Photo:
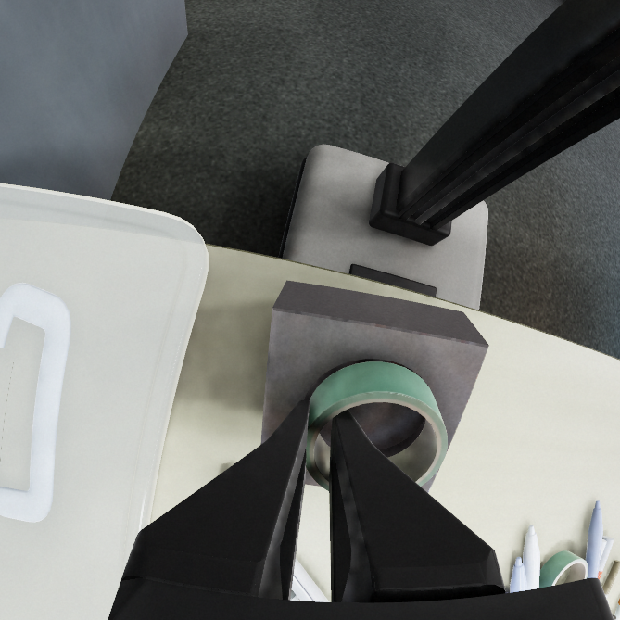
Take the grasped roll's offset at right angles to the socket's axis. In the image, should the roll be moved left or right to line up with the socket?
Left
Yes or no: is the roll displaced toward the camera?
Yes
